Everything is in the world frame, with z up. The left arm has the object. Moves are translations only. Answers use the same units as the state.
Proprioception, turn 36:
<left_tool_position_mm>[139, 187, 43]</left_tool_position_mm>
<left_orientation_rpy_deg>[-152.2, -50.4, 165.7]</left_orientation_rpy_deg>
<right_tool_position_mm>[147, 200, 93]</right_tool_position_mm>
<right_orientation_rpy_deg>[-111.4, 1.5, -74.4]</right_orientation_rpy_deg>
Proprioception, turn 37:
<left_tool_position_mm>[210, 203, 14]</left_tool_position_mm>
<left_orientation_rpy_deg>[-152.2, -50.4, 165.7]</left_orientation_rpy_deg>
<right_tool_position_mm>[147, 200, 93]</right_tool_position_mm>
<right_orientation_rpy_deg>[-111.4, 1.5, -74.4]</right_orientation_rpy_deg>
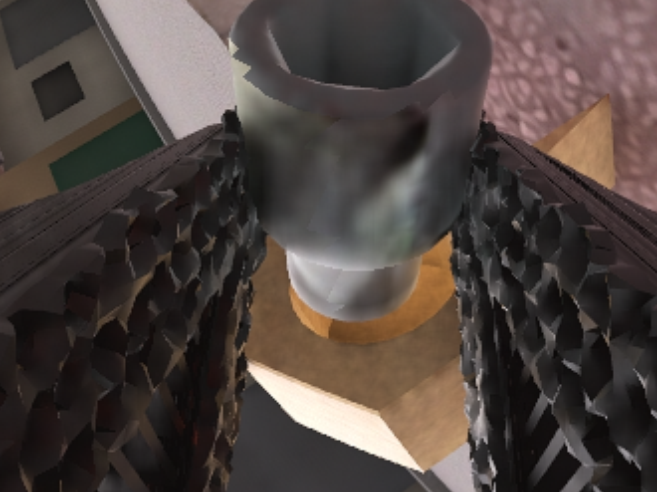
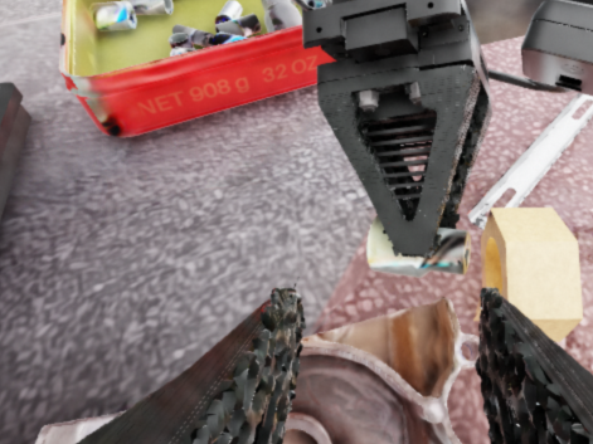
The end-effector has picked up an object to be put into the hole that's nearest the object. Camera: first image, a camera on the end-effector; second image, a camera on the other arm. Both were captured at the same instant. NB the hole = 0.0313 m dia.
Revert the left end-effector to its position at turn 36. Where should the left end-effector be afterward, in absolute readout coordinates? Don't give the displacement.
[139, 187, 43]
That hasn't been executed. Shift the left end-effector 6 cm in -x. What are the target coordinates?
[150, 203, 14]
